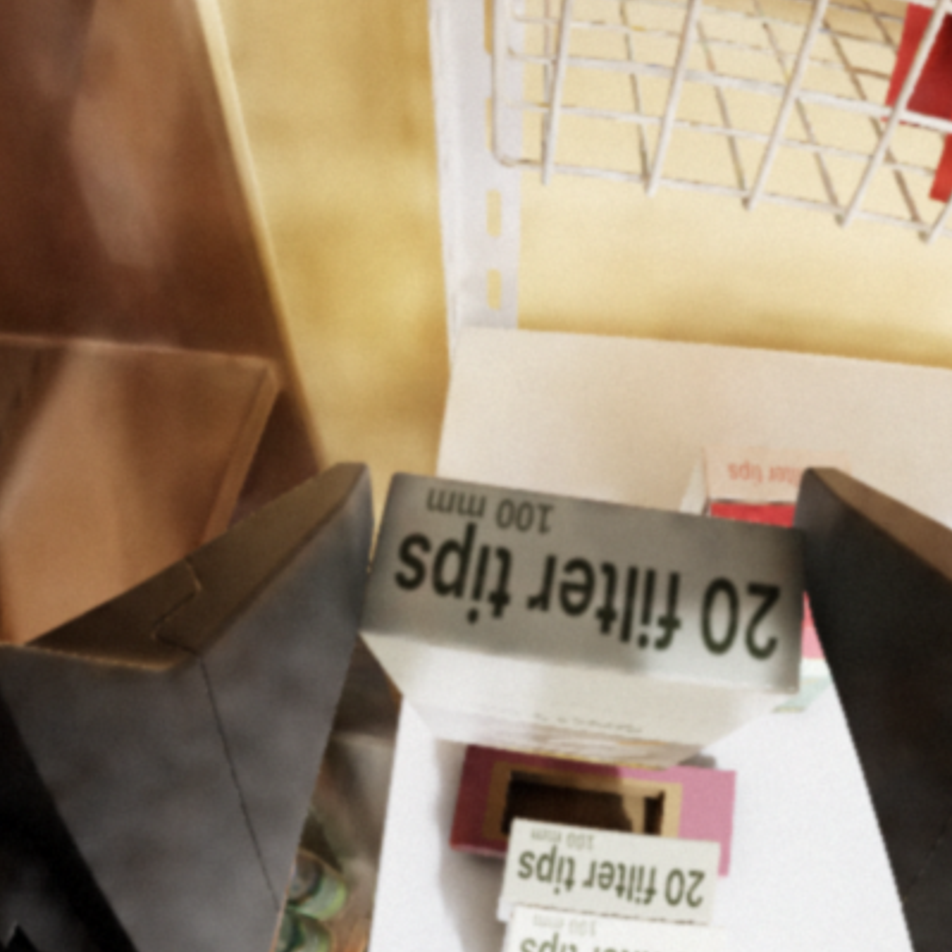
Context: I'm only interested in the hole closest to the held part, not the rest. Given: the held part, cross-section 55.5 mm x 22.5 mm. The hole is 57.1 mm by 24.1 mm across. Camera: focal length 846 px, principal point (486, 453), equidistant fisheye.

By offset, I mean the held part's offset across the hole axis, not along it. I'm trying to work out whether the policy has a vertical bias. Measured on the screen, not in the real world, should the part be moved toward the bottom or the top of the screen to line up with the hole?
Bottom
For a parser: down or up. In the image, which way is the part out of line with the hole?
up
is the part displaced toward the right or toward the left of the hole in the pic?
toward the left
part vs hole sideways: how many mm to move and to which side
17 mm, right
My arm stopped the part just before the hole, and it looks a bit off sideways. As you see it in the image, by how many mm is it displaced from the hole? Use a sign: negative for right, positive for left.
+17 mm
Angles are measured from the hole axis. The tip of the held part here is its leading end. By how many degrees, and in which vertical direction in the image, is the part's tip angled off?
8° up
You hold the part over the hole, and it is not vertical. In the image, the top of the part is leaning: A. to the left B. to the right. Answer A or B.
A
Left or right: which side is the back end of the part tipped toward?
Left
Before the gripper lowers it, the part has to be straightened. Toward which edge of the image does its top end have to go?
Right
